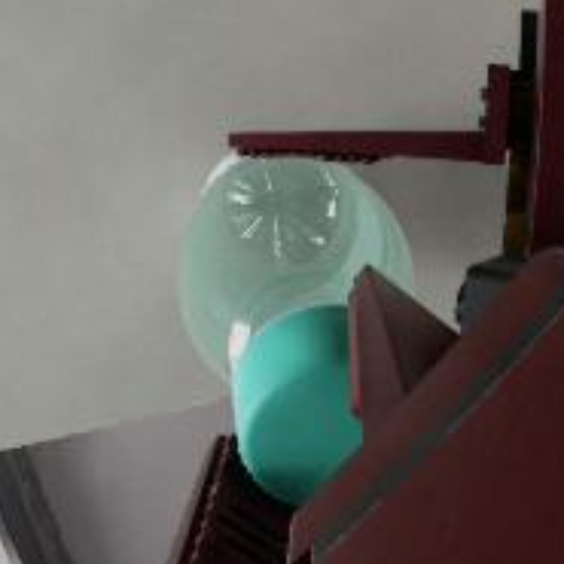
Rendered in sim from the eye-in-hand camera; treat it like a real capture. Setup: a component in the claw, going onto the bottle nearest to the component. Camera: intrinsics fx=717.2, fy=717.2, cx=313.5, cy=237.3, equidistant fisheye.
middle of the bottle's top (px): (315, 352)
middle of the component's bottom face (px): (324, 384)
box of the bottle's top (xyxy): [229, 268, 399, 429]
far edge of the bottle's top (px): (336, 426)
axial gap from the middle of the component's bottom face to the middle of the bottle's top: 11.6 mm
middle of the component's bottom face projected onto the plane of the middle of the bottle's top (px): (318, 361)
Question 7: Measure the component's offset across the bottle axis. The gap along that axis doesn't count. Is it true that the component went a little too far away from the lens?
Yes
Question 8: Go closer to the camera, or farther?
Closer.
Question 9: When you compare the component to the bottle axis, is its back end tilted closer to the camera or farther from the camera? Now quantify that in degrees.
11 degrees farther
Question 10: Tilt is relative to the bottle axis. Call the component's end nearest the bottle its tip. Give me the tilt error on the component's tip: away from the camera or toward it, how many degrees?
Toward the camera, 11°
